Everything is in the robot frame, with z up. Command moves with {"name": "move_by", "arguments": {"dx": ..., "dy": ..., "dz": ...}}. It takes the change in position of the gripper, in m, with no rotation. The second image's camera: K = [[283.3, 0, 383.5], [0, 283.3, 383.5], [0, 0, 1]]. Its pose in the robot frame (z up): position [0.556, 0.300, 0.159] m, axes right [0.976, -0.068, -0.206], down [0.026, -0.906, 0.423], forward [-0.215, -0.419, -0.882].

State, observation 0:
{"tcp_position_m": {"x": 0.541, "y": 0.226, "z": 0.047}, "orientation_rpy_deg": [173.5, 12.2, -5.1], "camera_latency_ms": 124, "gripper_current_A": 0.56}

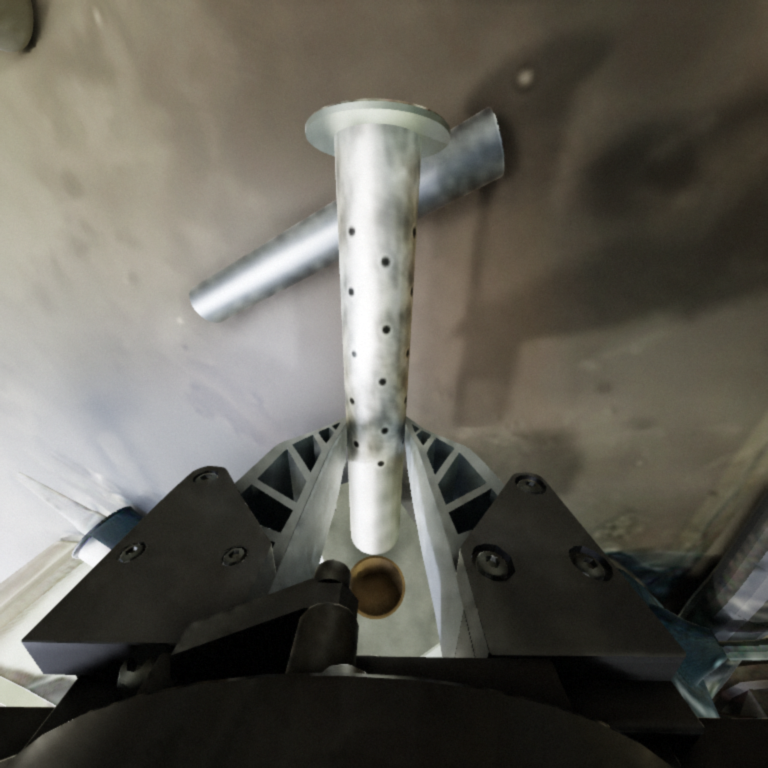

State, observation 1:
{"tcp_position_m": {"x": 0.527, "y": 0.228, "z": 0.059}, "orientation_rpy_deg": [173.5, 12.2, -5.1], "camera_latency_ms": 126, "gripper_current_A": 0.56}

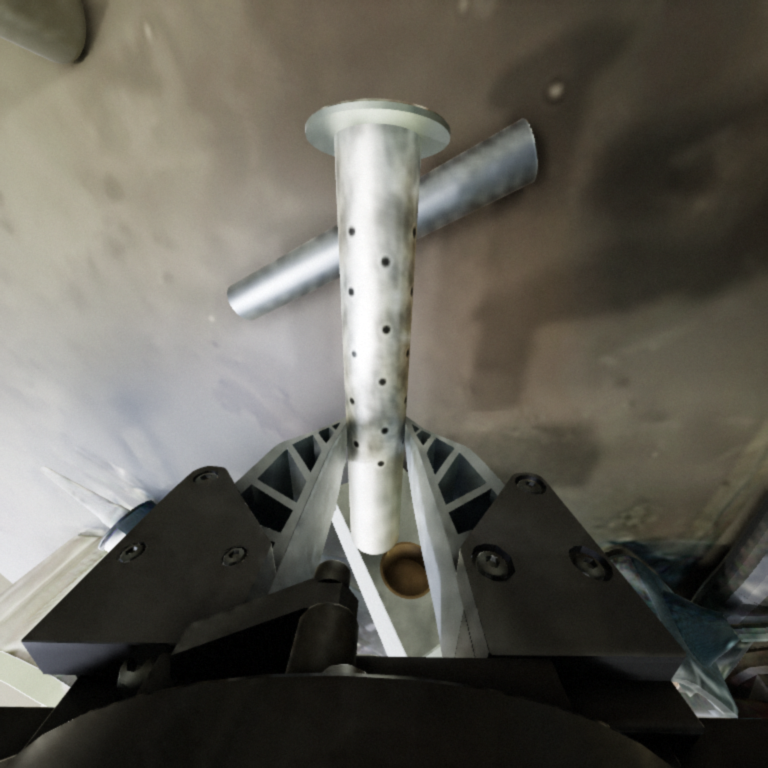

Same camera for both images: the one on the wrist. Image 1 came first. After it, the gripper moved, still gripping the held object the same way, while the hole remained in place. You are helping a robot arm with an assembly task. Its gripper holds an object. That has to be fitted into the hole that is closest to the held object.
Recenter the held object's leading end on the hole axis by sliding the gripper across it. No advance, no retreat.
{"name": "move_by", "arguments": {"dx": 0.017, "dy": -0.002, "dz": 0.000}}
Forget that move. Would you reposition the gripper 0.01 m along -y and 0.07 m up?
{"name": "move_by", "arguments": {"dx": 0.000, "dy": -0.010, "dz": 0.070}}
